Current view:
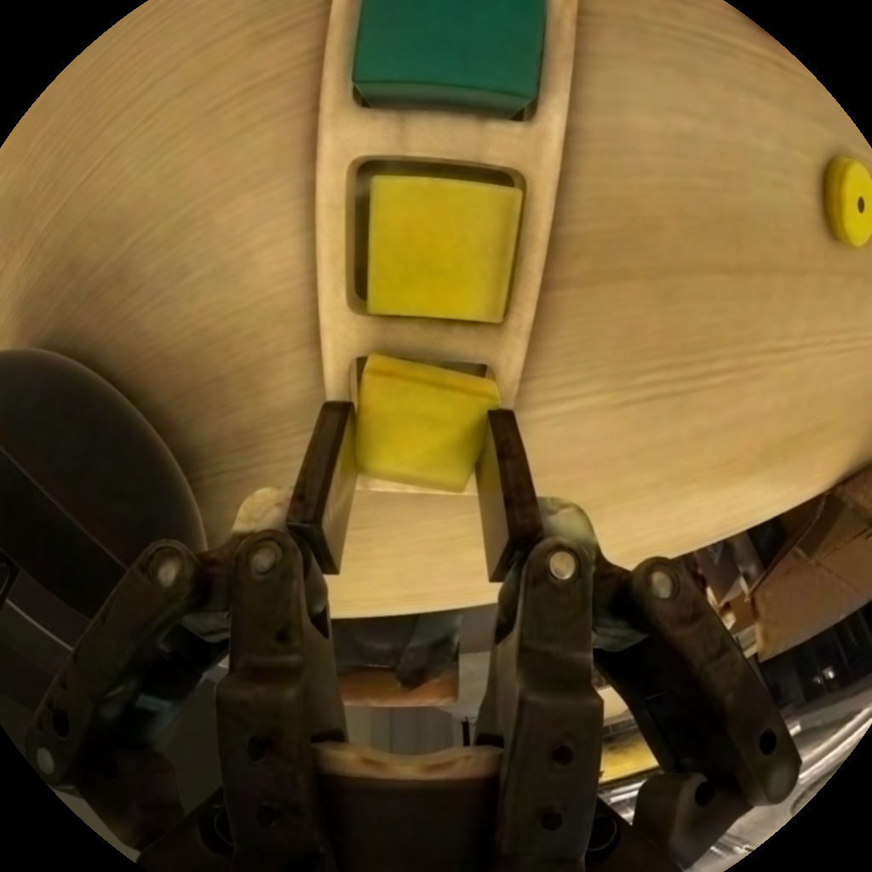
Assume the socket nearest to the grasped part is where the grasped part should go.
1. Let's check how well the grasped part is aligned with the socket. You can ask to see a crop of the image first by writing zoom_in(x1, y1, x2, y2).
zoom_in(260, 220, 560, 520)
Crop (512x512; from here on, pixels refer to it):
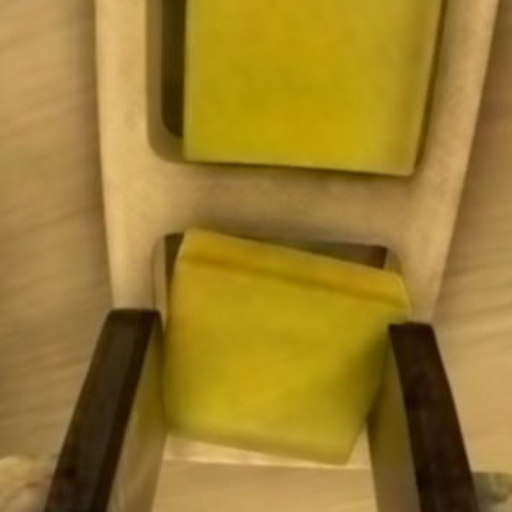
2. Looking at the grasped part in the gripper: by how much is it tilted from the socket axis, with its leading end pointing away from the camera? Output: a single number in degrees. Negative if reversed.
+1
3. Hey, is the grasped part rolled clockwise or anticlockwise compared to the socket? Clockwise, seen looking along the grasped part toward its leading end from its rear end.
clockwise
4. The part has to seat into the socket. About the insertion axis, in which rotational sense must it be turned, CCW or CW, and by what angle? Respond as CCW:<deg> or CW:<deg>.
CCW:9
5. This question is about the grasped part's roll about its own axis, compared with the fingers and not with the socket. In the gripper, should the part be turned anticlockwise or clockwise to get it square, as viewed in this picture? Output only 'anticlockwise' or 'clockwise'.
anticlockwise
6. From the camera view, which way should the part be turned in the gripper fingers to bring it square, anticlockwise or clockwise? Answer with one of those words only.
anticlockwise
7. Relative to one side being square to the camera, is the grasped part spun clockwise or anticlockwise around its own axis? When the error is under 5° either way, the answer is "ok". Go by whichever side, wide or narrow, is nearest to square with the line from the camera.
clockwise
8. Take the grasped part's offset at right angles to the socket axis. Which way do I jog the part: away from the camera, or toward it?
away
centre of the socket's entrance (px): (270, 342)
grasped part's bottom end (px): (272, 335)
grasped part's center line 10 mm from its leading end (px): (271, 374)
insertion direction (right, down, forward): [-0.02, -0.62, 0.79]
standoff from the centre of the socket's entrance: 5.0 mm
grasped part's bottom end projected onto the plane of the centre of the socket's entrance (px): (273, 318)
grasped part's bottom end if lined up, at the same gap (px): (270, 359)
